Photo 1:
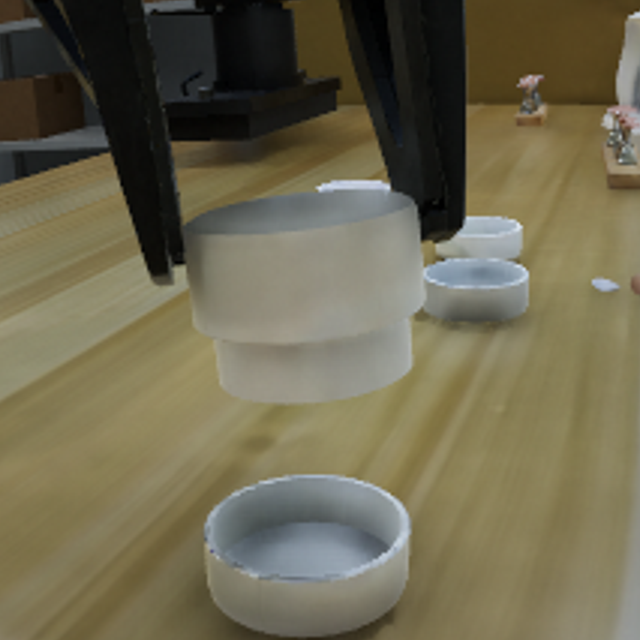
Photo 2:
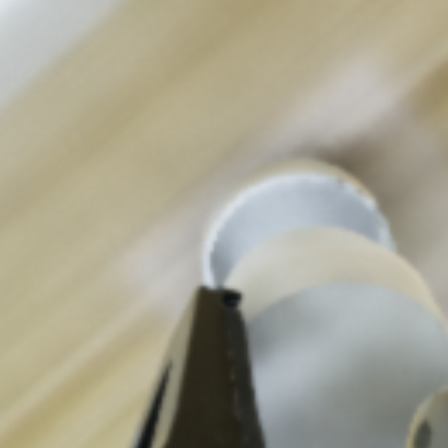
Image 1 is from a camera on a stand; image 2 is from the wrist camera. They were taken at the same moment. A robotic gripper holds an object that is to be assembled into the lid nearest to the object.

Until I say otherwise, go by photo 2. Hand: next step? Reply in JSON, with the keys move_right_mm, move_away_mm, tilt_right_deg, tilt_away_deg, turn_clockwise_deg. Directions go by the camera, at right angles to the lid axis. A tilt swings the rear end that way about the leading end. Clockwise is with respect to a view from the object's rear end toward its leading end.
{"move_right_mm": 0.3, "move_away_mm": 2.7, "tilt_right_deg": 0, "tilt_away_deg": -5, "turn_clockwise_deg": 0}
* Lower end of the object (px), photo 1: (315, 368)
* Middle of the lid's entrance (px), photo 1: (306, 522)
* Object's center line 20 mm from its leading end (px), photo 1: (301, 235)
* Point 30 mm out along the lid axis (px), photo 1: (300, 349)
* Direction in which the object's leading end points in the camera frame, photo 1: [0.15, 0.96, 0.22]
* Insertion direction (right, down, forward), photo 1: [0.10, 0.95, 0.28]
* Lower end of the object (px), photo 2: (313, 314)
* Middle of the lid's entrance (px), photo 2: (300, 267)
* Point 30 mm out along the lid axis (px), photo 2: (322, 336)
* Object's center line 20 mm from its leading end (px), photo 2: (334, 381)
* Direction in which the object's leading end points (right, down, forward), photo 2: [-0.17, -0.42, 0.89]
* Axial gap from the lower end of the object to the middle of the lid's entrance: 28 mm
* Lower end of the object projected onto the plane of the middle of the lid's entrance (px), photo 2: (294, 253)
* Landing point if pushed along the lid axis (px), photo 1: (320, 528)
